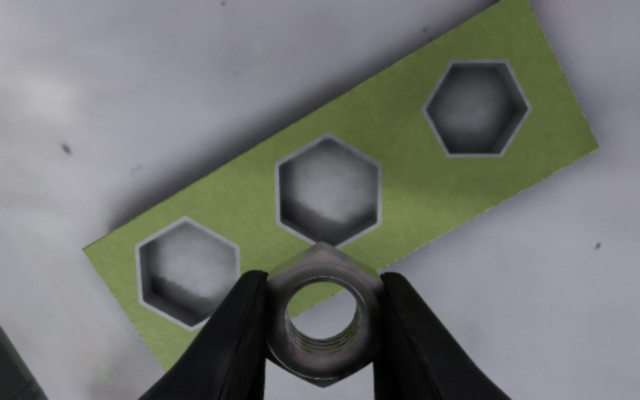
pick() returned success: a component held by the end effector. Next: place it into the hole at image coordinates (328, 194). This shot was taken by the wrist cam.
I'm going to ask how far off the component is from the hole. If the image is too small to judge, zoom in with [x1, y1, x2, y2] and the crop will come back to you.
[130, 0, 500, 370]
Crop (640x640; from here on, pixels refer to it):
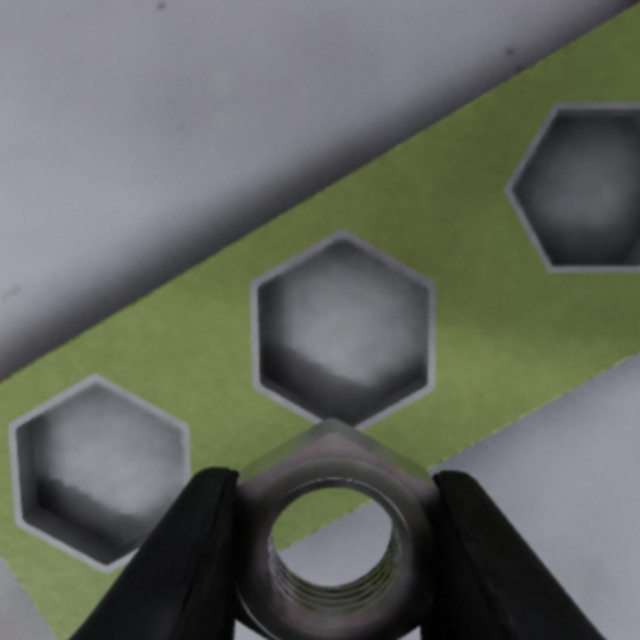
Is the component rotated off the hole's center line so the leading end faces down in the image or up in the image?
down
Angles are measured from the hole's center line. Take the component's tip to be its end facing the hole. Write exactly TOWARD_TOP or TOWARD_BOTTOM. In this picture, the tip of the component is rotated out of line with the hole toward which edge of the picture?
TOWARD_BOTTOM
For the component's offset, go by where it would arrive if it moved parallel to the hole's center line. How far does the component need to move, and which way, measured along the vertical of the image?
18 mm toward the top
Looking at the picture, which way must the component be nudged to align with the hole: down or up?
Up
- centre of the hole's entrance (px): (343, 336)
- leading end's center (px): (331, 523)
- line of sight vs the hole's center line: 8°
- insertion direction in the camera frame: [0.00, -0.15, 0.99]
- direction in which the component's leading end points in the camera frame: [-0.01, -0.07, 1.00]
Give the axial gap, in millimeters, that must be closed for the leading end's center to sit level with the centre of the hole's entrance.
Can't tell exactly from nearly end-on: probably 29 to 43 mm. A look from the side would settle it.
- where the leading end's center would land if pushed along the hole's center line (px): (331, 445)
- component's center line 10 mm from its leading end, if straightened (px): (332, 557)
